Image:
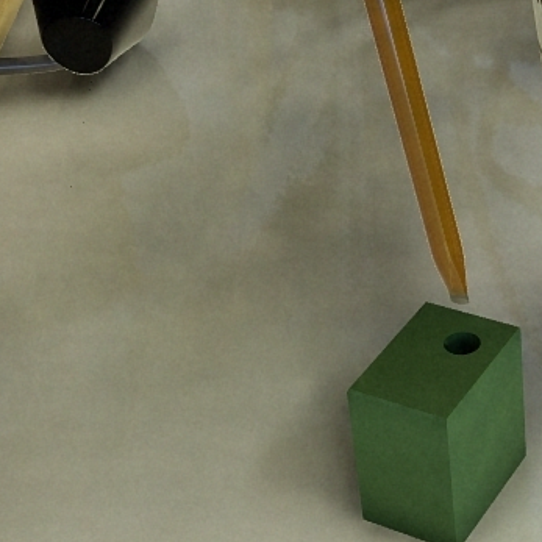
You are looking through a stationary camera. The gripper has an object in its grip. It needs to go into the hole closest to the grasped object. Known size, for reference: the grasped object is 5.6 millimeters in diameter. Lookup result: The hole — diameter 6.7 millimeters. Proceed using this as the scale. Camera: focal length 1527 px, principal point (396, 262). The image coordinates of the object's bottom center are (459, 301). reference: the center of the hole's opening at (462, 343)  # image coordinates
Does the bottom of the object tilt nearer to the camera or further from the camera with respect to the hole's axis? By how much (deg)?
2° nearer
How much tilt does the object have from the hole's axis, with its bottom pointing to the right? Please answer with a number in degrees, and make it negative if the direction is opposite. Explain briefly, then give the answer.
Bottom at (459, 301)
50 mm back along its center line: (393, 45)
If it were straight, that would be at (441, 43)
The difference has a component of 48.2 px to the left
At about 6.37 px/mm, that's 48.2 / 6.37 = 7.6 mm
Its top leans asin(7.6 / 50) = 9° that way, so its bottom points to the right
Answer: 9
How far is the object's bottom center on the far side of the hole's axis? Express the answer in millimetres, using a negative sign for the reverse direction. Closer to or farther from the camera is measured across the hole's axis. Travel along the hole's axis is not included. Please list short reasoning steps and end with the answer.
Bottom at (459, 301), hole at (462, 343)
Gap along the axis ≈ 9.9 mm
Pushed straight in, it lands at (463, 345)
Its miss has a component of 2.3 px nearer to the camera
Scale that way ≈ 3.44 px/mm
Offset = 2.3 / 3.44 = 0.7 mm
Answer: -0.7
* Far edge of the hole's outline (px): (461, 331)
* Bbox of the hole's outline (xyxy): [443, 332, 480, 354]
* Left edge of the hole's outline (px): (443, 344)
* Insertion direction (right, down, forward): [0.08, 0.82, 0.57]
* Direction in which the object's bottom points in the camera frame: [0.23, 0.82, 0.53]
